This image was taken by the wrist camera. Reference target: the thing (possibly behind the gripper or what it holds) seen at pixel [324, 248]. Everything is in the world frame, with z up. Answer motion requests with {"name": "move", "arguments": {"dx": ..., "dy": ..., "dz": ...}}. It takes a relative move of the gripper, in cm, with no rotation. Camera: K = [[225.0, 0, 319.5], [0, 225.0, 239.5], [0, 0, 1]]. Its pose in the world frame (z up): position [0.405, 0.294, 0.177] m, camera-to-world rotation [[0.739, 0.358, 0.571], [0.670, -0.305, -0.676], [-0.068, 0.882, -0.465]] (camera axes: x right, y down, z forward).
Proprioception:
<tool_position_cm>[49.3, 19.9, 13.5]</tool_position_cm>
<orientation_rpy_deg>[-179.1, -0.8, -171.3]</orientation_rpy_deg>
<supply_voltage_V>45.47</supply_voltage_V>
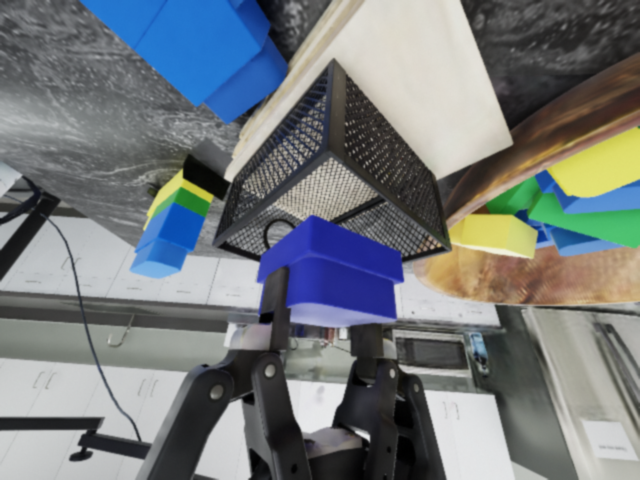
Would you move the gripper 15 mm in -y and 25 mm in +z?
{"name": "move", "arguments": {"dx": 0.0, "dy": -1.5, "dz": 2.5}}
